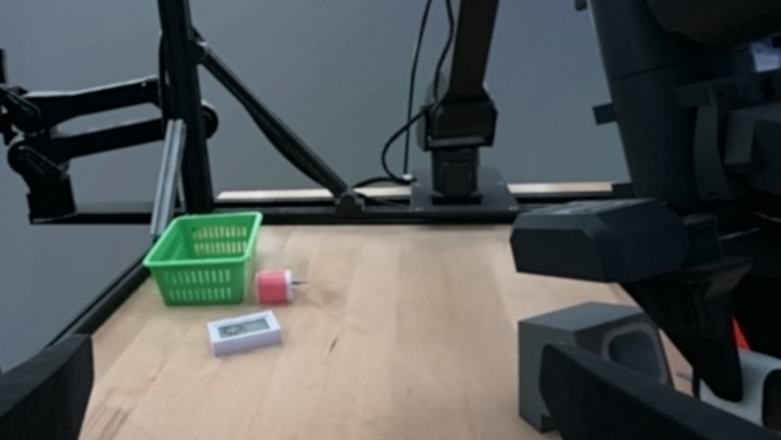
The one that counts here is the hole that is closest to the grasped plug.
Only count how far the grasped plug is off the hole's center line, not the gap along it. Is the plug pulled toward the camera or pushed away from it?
pulled
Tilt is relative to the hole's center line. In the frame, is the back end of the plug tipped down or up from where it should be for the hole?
down
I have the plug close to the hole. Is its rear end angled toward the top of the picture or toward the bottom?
Bottom
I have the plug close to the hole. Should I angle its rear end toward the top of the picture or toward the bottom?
Top
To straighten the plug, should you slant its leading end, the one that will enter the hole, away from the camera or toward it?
away
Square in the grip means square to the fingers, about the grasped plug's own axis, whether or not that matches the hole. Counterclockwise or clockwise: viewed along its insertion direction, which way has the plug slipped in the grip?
It has slipped clockwise in the grip.
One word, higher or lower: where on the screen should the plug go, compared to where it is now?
lower
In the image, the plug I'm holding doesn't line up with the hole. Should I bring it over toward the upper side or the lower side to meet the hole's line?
lower
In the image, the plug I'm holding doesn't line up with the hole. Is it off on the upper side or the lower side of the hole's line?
upper
